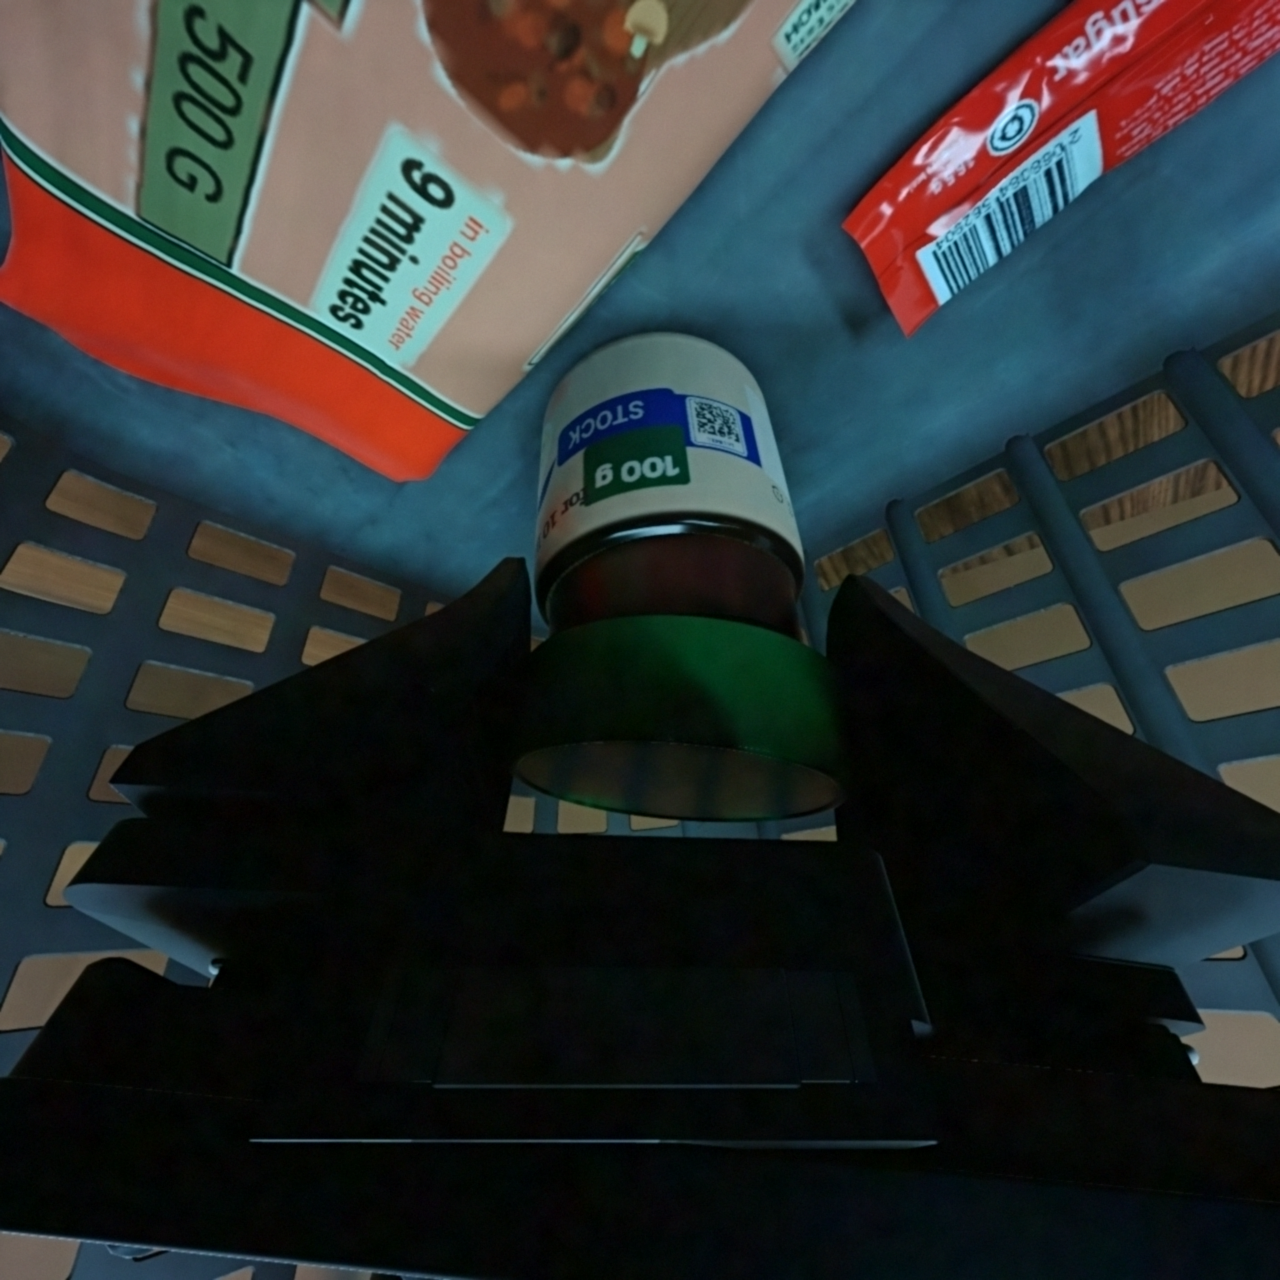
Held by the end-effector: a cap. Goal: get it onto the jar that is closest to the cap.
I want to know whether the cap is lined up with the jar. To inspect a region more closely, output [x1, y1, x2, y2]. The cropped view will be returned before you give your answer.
[400, 330, 930, 860]
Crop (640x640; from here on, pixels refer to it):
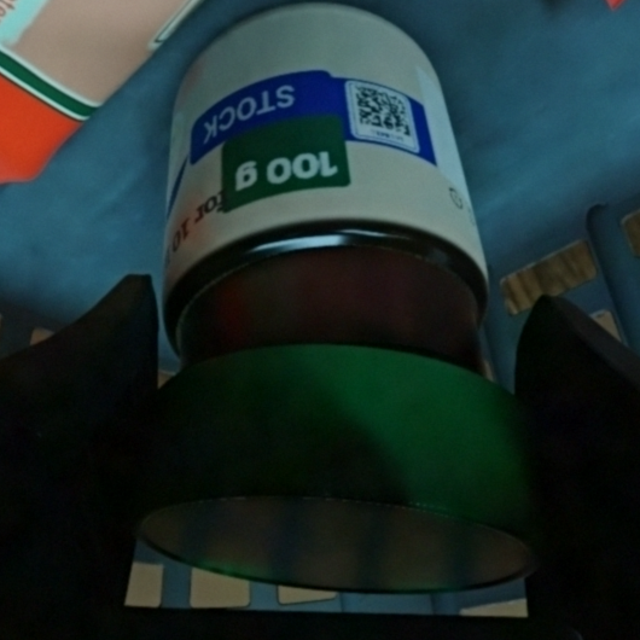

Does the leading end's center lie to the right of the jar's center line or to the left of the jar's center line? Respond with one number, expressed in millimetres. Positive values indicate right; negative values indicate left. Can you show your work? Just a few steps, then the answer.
Leading end at (337, 438), jar at (333, 420)
Gap along the axis ≈ 7.0 mm
Pushed straight on, it lands at (334, 402)
Its miss has a component of 2.5 px right
Scale that way ≈ 5.37 px/mm
Offset = 2.5 / 5.37 = 0.5 mm
Final answer: 0.5

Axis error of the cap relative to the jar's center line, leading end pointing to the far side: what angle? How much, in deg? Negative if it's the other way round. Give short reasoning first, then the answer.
If it were straight, the cap would be seen about 68° from end-on
It's seen about 68° from end-on
Its tail end leans 68 - 68 = 0°
Final answer: 0

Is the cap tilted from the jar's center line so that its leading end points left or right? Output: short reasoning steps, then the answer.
Leading end at (337, 438)
20 mm back along its center line: (331, 553)
If it were straight, that would be at (348, 553)
The difference has a component of 17.4 px left
At about 6.19 px/mm, that's 17.4 / 6.19 = 2.8 mm
Its tail end leans asin(2.8 / 20) = 8° that way, so its leading end points right
Final answer: right

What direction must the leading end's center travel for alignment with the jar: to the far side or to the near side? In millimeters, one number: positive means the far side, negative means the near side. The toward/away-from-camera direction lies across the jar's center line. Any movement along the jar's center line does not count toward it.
8.2
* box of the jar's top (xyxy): [178, 342, 491, 471]
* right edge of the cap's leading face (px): (531, 447)
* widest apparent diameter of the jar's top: 314 px
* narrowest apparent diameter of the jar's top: 126 px
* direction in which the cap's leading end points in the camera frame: [0.09, -0.88, 0.46]
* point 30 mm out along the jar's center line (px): (348, 581)
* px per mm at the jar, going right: 5.2
